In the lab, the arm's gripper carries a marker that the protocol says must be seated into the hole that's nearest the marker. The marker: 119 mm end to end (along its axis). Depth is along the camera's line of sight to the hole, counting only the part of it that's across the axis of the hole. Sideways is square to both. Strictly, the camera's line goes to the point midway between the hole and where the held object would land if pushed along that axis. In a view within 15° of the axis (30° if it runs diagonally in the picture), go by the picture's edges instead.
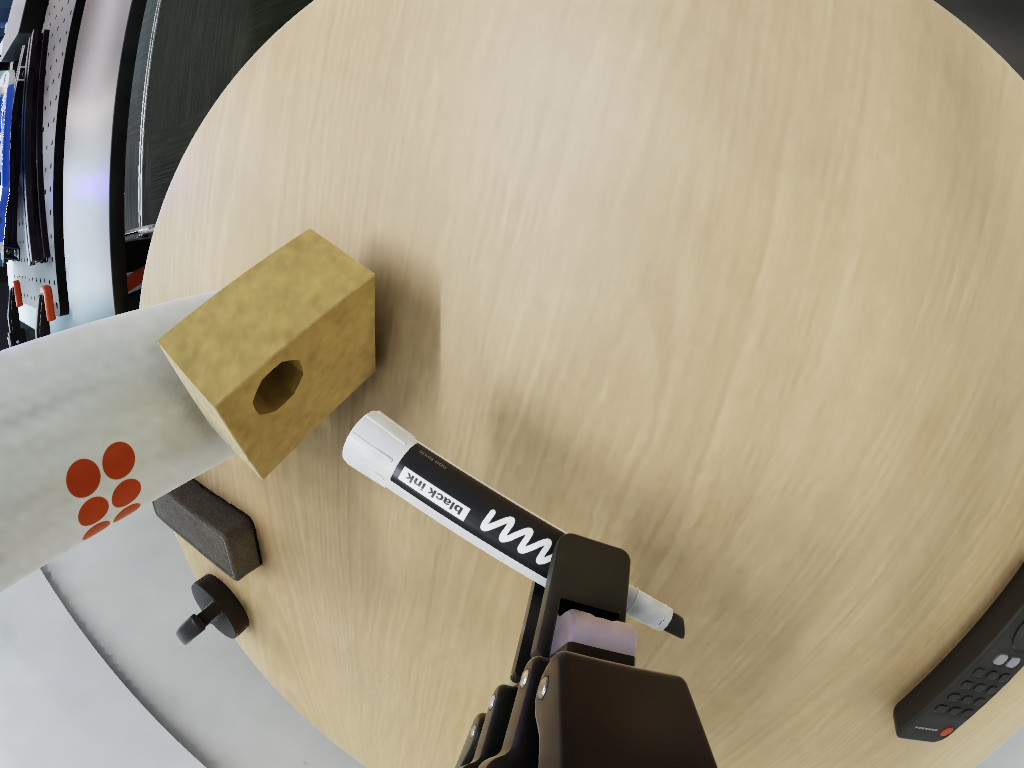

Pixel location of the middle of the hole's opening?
(278, 387)

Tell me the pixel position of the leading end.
(360, 435)

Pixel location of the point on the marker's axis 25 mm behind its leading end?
(424, 479)

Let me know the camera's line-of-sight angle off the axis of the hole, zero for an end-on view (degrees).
60

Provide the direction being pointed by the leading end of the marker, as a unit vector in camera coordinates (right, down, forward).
[-0.85, -0.50, 0.16]

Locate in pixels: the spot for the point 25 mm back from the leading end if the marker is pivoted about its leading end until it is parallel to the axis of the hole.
(421, 484)

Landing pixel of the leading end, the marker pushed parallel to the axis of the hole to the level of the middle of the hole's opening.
(287, 371)

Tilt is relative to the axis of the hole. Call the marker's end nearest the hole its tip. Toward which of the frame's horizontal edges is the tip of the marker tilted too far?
Toward the bottom edge

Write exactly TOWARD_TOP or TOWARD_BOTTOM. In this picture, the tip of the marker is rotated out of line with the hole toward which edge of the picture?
TOWARD_BOTTOM

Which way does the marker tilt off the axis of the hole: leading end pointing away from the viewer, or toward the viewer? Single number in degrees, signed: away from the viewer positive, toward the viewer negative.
3

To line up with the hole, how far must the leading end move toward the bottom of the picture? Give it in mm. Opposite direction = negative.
6.1

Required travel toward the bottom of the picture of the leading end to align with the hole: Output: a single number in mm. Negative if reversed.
6.1

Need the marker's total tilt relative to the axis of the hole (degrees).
5
